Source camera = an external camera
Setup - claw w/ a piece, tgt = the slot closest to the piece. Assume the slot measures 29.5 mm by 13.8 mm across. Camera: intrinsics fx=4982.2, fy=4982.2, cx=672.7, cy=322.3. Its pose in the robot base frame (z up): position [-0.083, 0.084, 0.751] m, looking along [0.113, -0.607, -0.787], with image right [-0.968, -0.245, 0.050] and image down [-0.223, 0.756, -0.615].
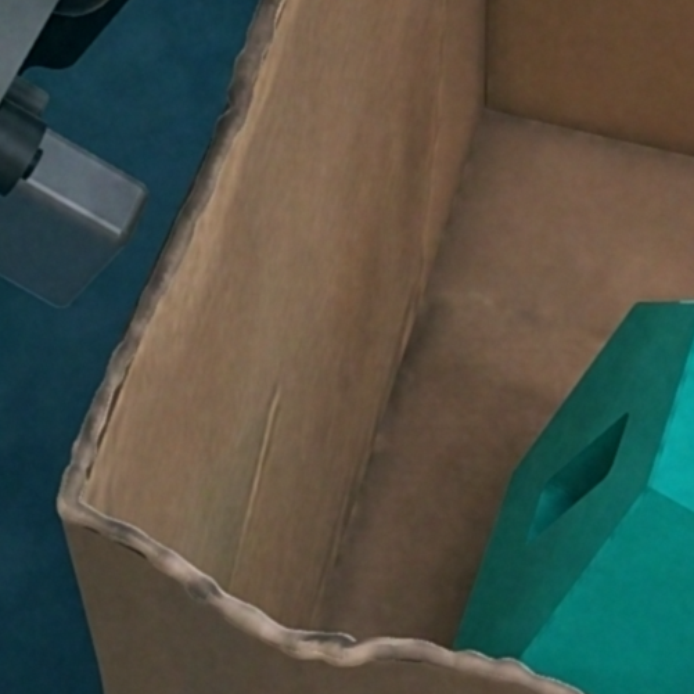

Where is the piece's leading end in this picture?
(109, 251)
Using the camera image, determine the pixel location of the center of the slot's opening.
(576, 478)
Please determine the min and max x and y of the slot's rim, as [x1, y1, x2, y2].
[523, 408, 631, 548]
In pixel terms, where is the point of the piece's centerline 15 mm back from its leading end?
(28, 205)
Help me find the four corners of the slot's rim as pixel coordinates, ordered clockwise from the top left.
(544, 483), (631, 408), (609, 474), (523, 548)
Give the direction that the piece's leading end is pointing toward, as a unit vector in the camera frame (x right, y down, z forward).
[0.83, 0.49, 0.26]
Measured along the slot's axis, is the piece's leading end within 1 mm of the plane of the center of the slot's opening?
No
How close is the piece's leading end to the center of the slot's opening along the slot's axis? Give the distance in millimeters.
86.4 mm
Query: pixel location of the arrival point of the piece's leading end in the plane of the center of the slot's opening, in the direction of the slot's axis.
(563, 508)
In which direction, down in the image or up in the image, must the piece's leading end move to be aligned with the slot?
Up
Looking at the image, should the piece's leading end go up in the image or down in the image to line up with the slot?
Up
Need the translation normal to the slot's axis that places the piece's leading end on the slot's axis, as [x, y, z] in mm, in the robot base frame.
[-0.8, -5.4, 1.6]
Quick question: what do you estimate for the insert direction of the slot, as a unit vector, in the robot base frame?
[-0.88, 0.00, -0.47]
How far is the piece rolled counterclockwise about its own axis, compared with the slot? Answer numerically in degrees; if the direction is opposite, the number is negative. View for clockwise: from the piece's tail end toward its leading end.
-3
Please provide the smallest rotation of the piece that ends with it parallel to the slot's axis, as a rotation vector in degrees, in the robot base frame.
[0, 0, 0]
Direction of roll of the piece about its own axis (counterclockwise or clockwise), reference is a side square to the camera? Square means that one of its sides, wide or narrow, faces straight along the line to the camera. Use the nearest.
Counterclockwise
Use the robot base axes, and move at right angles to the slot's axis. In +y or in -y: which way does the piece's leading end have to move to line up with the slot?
-y
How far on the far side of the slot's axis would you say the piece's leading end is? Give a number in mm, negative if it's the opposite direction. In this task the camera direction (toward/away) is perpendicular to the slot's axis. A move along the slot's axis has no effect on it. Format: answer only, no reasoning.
-1.8
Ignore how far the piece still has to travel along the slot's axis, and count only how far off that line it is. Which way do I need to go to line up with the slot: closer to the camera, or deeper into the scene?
Deeper into the scene.
